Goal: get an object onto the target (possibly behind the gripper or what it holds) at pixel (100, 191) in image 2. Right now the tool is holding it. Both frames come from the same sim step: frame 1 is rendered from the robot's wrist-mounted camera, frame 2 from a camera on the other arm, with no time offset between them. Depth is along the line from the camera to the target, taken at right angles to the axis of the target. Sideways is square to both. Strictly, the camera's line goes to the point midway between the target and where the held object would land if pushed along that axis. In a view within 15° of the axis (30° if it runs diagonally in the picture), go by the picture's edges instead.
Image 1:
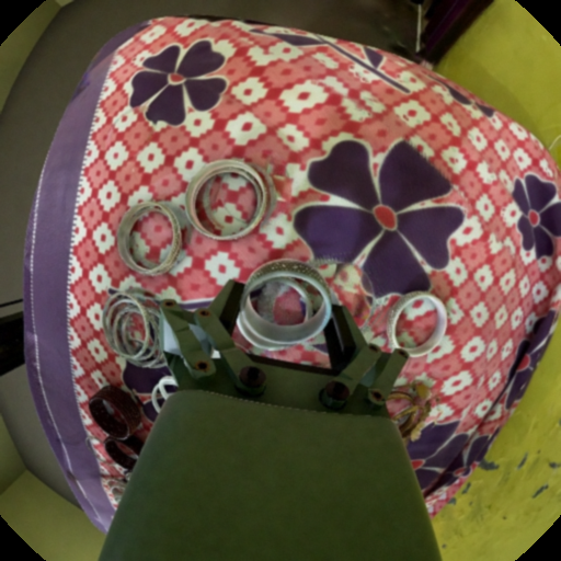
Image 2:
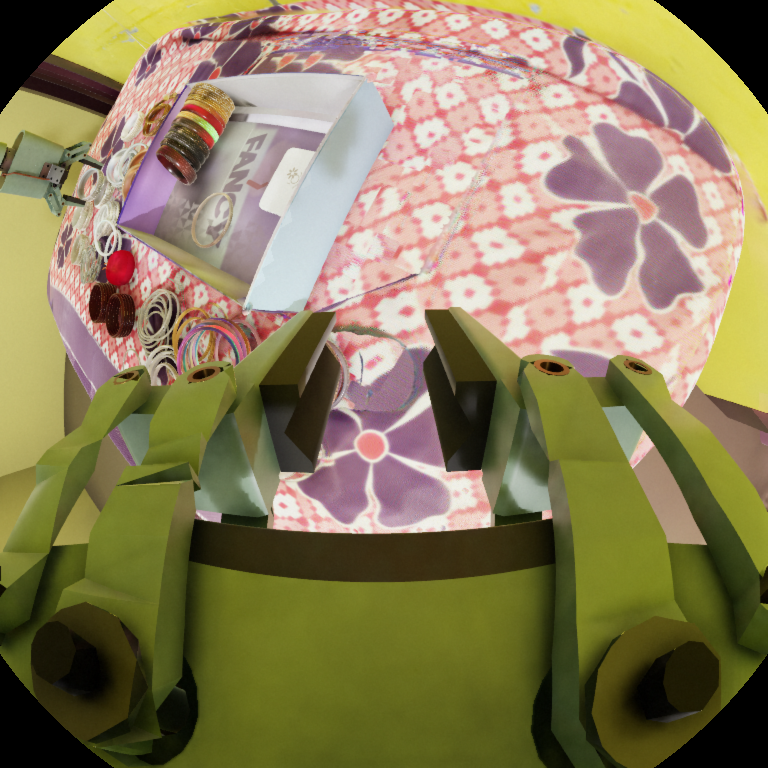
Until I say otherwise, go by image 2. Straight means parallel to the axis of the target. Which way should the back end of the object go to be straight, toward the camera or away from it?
Away from the camera, by 23°.

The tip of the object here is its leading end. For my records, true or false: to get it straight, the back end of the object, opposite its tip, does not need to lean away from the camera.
False

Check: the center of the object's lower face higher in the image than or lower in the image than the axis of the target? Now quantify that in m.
0.007 m higher

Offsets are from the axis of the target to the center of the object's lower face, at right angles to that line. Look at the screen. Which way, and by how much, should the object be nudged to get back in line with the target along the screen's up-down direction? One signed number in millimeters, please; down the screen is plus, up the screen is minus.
+7 mm

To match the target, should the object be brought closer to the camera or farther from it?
Closer

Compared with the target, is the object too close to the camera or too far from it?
Too far
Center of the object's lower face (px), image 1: (286, 296)
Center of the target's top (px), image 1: (273, 315)
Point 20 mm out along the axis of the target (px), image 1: (272, 322)
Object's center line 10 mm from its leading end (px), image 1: (285, 304)
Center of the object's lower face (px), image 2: (93, 185)
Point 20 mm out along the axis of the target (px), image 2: (92, 189)
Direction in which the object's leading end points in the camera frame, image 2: [-0.08, -0.28, 0.96]
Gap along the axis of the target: 0.014 m
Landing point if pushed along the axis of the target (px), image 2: (99, 187)
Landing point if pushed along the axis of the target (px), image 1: (286, 293)
